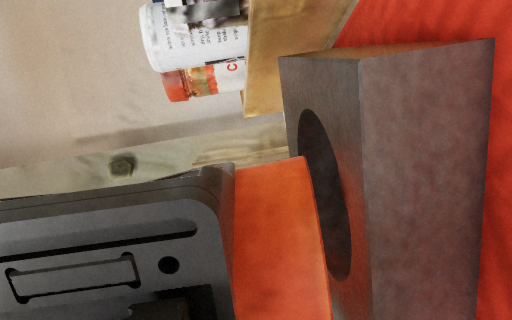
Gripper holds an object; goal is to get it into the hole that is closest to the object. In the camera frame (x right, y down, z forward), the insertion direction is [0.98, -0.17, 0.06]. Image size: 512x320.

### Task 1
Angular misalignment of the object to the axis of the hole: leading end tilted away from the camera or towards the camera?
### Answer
Towards
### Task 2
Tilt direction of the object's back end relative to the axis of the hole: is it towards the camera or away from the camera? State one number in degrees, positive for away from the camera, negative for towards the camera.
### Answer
8.0
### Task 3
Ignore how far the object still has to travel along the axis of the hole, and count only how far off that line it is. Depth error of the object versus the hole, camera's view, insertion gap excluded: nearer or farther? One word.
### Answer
nearer
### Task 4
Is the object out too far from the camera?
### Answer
No
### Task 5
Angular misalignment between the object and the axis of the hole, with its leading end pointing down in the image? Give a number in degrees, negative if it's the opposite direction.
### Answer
3.6
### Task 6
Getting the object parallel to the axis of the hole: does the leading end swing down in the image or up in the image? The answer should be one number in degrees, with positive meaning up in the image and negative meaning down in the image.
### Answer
3.6
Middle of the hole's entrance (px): [318, 193]
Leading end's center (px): [316, 244]
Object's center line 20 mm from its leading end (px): [268, 249]
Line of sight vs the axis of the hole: 77.2°
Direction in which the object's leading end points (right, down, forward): [0.99, -0.14, -0.09]
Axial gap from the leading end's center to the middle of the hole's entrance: 6.4 mm
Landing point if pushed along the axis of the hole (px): [332, 241]
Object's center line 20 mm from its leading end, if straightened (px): [269, 253]
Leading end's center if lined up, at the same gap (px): [304, 196]
